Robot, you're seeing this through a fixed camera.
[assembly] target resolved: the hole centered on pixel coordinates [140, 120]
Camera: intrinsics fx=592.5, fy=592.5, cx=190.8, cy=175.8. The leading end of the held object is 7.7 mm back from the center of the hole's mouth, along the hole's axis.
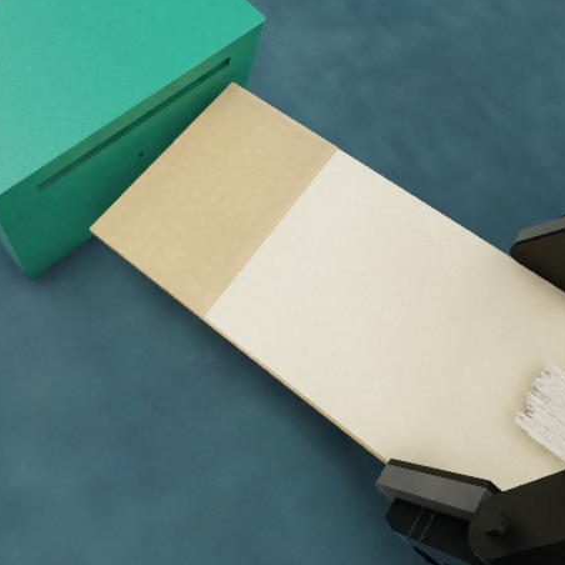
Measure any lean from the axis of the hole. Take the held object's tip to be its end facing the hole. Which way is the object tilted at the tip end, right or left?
Left

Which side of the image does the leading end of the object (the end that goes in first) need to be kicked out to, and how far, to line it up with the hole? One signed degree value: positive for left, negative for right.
-10.0°

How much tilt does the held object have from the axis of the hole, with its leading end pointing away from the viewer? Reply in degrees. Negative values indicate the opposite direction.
0.5

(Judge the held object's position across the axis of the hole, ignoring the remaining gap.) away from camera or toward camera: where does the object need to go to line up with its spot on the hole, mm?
toward camera, 12 mm

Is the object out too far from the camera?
Yes

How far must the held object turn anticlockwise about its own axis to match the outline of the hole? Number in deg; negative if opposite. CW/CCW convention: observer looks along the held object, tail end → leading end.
-1.3

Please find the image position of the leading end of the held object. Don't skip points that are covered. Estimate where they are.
(164, 150)

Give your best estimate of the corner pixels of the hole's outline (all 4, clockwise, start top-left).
(36, 185), (230, 56), (228, 65), (39, 192)

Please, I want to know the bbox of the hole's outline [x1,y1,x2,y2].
[36, 56, 230, 192]

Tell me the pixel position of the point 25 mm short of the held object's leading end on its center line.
(228, 195)

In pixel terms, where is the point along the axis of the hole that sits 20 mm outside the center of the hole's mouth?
(184, 166)

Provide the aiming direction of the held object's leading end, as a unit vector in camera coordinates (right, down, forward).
[-0.77, -0.56, 0.30]

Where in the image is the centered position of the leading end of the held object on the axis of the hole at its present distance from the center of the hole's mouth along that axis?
(157, 137)

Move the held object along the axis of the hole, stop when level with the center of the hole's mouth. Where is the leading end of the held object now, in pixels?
(149, 133)
